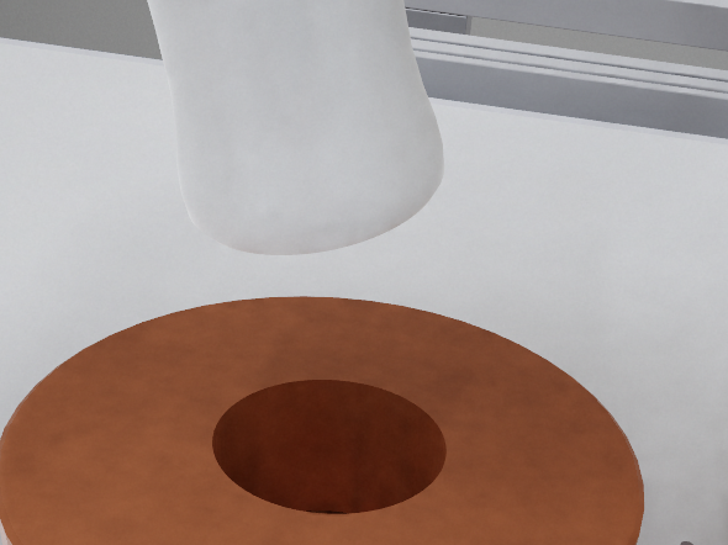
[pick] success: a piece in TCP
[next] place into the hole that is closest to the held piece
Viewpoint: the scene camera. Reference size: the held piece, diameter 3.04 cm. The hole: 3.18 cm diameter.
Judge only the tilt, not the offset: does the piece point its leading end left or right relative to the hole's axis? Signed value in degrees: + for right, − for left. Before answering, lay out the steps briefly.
Leading end at (317, 192)
20 mm back along its center line: (281, 19)
If it were straight, that would be at (324, 12)
The difference has a component of 42.5 px left
At about 9.58 px/mm, that's 42.5 / 9.58 = 4.4 mm
Its upper end leans asin(4.4 / 20) = 13° that way, so its leading end points right
Final answer: 13
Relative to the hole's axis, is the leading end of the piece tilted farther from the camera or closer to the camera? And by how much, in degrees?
5° farther
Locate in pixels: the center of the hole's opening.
(330, 441)
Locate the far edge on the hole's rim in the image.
(332, 379)
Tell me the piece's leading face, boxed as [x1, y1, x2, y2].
[191, 134, 445, 261]
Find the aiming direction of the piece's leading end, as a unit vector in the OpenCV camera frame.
[0.12, 0.73, 0.67]
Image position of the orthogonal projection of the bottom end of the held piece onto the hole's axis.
(343, 194)
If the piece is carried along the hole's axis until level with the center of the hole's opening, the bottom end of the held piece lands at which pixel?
(308, 439)
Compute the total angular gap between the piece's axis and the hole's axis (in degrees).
14
